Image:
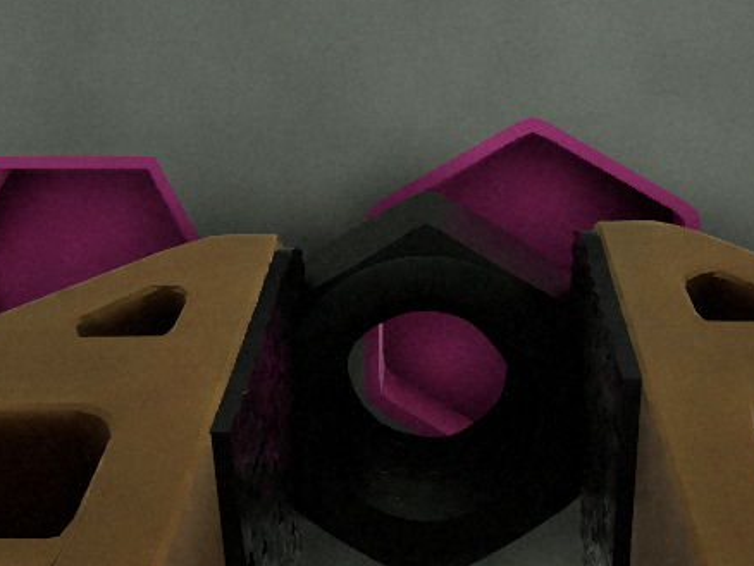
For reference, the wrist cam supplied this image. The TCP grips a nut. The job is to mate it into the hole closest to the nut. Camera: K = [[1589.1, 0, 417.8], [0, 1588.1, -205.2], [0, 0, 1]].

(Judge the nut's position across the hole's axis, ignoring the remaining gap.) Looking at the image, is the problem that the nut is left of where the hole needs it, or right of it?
It's left of it.
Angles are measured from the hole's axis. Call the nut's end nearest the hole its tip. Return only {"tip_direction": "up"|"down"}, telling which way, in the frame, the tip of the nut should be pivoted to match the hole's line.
{"tip_direction": "down"}
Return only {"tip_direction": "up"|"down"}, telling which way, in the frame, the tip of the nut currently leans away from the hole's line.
{"tip_direction": "up"}
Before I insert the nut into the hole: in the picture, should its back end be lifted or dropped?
Lifted
